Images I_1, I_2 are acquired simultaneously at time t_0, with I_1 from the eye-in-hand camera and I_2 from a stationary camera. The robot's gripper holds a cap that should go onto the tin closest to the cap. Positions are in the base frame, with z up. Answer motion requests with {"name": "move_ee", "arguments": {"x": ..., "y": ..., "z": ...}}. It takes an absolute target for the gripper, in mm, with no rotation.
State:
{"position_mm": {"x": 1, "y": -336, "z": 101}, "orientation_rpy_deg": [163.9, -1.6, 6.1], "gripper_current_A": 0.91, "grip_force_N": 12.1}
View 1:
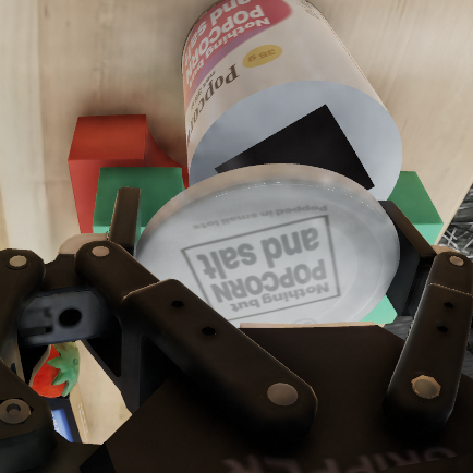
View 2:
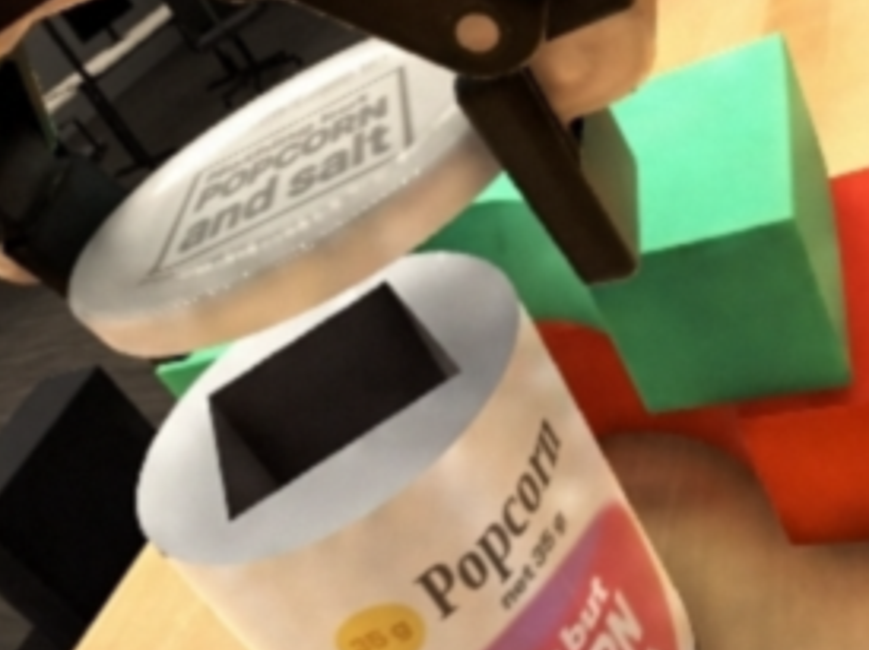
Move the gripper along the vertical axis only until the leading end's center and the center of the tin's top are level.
{"name": "move_ee", "arguments": {"x": 1, "y": -336, "z": 70}}
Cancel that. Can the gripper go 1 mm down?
{"name": "move_ee", "arguments": {"x": 1, "y": -336, "z": 100}}
